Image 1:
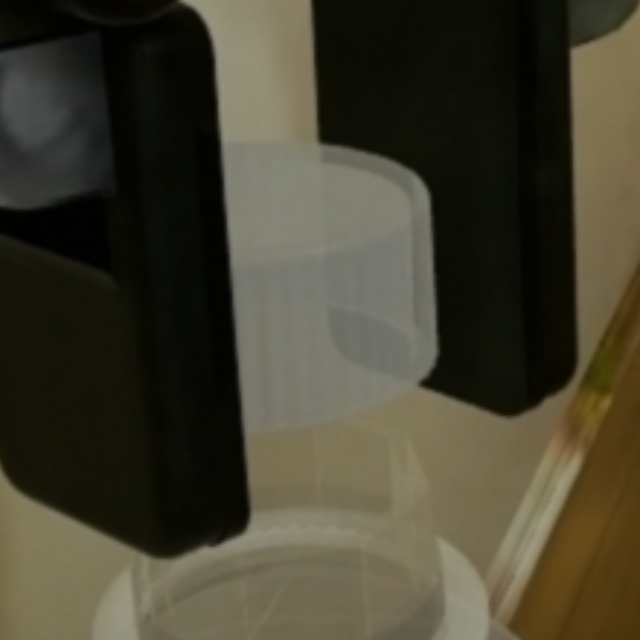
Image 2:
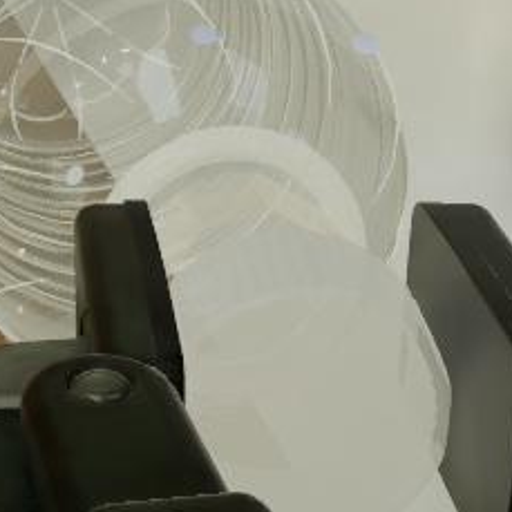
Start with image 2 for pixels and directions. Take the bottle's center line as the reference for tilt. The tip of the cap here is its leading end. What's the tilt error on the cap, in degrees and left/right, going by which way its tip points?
5.6° right
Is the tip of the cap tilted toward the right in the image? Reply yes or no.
yes
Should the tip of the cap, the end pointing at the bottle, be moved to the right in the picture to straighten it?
No
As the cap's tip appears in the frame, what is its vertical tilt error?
Tip tilted up
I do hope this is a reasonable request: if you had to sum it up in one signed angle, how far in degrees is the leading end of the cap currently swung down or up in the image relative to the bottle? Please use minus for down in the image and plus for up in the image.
+4.2°
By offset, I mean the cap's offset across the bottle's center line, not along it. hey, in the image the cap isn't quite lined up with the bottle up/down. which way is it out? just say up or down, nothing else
down
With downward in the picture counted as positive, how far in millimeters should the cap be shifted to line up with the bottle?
-2.2 mm
